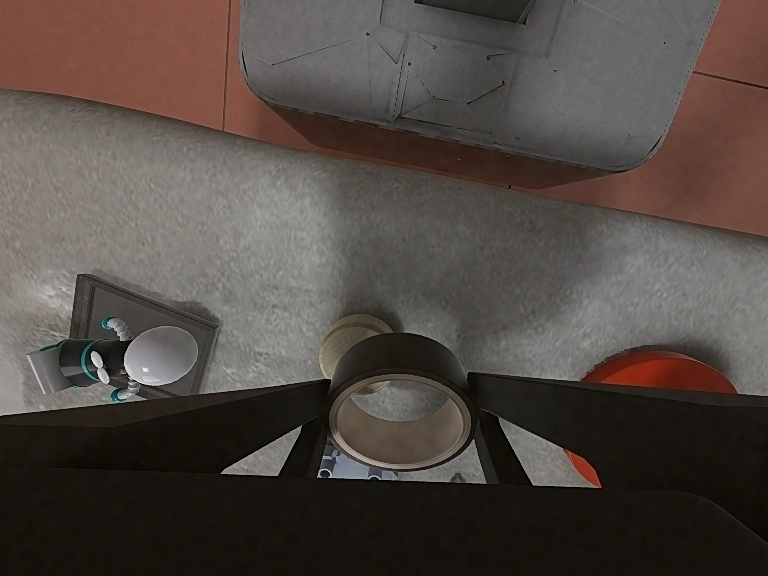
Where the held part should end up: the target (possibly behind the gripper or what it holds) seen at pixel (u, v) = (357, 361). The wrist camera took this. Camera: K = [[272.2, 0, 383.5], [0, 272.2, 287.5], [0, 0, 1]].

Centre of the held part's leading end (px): (398, 385)
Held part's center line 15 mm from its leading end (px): (399, 421)
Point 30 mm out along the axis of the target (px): (343, 413)
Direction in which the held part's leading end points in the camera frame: [0.05, -0.45, 0.89]
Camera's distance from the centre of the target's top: 11.3 cm
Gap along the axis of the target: 8.4 mm
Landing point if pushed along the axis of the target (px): (398, 373)
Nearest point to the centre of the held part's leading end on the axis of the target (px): (354, 372)
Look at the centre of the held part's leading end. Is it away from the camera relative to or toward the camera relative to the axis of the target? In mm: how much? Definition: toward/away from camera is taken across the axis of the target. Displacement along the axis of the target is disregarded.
Away, 2.7 mm
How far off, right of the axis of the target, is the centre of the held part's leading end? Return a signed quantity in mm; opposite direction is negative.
16.8
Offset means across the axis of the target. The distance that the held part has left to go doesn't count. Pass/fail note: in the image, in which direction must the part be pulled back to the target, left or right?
Left
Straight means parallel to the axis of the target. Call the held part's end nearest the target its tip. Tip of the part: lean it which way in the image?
Right
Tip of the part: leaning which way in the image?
Left
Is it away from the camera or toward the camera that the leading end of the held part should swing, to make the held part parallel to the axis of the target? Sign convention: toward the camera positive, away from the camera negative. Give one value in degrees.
-12.5
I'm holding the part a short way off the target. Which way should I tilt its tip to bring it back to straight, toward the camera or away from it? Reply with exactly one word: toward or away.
away
